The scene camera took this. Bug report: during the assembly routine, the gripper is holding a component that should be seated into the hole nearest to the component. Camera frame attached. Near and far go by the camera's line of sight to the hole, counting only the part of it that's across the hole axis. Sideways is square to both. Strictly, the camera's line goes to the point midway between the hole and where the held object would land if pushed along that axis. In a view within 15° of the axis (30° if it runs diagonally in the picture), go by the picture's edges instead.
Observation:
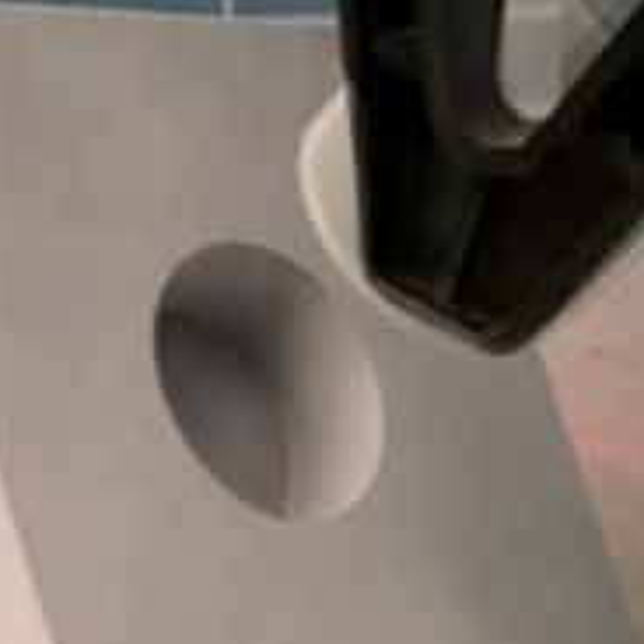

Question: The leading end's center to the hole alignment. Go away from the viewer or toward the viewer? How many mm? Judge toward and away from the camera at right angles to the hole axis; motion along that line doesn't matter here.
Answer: Away, 2.6 mm
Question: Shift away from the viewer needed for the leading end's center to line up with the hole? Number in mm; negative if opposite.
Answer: 2.6
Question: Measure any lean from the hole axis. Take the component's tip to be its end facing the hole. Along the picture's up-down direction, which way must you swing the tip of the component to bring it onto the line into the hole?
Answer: Upward
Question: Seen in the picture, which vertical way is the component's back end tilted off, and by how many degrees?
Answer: Up, 12°
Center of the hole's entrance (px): (273, 379)
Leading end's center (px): (432, 228)
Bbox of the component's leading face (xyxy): [297, 102, 558, 362]
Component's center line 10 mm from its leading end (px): (517, 141)
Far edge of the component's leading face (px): (509, 182)
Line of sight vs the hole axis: 49 deg
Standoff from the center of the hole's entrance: 24.3 mm
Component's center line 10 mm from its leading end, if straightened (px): (532, 163)
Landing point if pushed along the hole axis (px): (236, 355)
